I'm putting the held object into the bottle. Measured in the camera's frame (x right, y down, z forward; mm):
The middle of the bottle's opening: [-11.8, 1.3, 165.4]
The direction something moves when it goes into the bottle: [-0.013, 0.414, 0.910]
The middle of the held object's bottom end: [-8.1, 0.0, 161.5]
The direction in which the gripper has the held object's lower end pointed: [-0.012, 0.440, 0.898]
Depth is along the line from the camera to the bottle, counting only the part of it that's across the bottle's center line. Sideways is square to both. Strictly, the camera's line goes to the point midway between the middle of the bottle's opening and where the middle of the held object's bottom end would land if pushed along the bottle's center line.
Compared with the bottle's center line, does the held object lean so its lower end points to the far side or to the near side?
near side
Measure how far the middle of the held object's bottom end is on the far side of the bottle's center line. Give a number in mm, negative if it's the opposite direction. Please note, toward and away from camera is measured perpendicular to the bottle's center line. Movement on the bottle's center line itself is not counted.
-0.9
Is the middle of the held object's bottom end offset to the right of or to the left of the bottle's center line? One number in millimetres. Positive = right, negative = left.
3.5
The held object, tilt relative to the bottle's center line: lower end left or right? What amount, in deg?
0°
